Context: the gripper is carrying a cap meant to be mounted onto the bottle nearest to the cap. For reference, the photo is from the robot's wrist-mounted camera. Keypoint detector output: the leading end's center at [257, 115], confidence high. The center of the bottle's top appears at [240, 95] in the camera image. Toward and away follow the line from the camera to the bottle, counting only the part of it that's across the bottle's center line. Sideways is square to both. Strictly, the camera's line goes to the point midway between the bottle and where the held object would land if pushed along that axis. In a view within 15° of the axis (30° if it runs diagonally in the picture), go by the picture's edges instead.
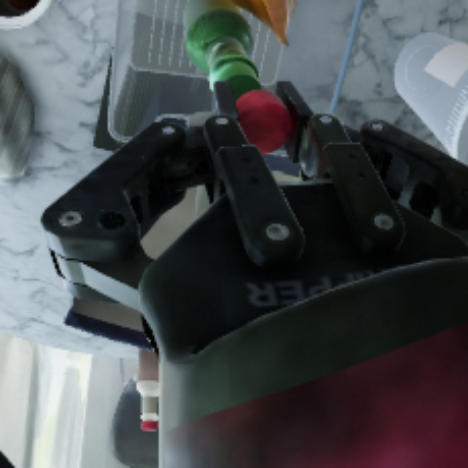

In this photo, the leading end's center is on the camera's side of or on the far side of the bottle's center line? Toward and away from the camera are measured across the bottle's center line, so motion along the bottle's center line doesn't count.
Far side
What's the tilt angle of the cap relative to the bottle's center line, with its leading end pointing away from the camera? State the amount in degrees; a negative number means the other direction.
0
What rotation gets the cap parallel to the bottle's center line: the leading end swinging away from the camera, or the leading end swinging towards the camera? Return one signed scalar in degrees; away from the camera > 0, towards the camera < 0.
0
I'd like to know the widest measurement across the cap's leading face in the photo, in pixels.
56
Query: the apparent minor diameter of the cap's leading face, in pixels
48
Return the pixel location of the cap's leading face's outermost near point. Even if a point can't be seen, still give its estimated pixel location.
[248, 91]
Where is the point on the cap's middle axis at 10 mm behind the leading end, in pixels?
[262, 126]
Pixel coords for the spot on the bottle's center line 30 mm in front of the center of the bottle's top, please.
[252, 126]
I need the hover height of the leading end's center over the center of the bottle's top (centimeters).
1.93
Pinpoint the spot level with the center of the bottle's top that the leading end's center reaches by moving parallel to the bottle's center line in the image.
[249, 96]
